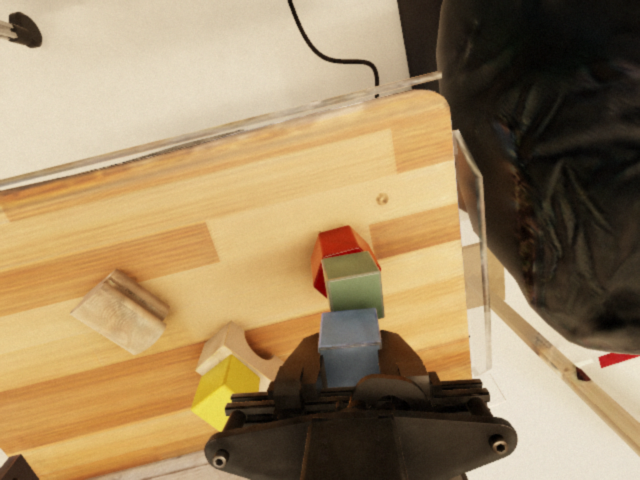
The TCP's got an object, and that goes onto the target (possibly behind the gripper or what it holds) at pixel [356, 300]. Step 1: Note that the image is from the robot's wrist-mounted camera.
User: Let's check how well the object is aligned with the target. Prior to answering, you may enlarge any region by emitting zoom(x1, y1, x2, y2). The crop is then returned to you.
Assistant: zoom(270, 230, 450, 410)
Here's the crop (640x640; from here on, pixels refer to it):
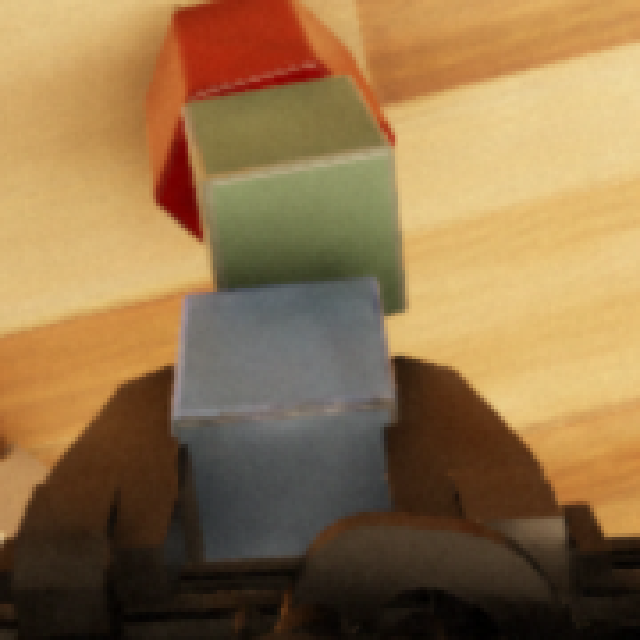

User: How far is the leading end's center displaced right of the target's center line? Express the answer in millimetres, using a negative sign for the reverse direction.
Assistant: -8.5

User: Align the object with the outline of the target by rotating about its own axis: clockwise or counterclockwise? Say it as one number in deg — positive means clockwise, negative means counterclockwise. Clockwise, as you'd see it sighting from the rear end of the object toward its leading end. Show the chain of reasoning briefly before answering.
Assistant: Across its leading end, its midline runs from (191, 371) to (381, 353)
Matched to the target, that would run from (192, 372) to (381, 352)
So it's rolled about 1° clockwise
Answer: -1

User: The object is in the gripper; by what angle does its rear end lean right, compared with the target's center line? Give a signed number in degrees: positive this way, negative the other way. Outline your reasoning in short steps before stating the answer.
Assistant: Leading end at (286, 362)
20 mm back along its center line: (298, 451)
If it were straight, that would be at (312, 449)
The difference has a component of 13.5 px left
At about 7.27 px/mm, that's 13.5 / 7.27 = 1.9 mm
Its rear end leans asin(1.9 / 20) = 5° that way, so its leading end points right
Answer: -5

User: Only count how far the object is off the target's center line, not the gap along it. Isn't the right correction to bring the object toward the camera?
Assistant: Yes

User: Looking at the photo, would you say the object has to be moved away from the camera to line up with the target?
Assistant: No

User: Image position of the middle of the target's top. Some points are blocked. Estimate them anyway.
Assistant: (307, 250)

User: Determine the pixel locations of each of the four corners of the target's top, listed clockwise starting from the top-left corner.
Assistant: (200, 178), (396, 146), (408, 317), (223, 348)

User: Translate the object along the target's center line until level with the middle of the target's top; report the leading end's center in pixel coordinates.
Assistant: (283, 351)

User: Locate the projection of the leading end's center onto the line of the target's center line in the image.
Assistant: (311, 259)
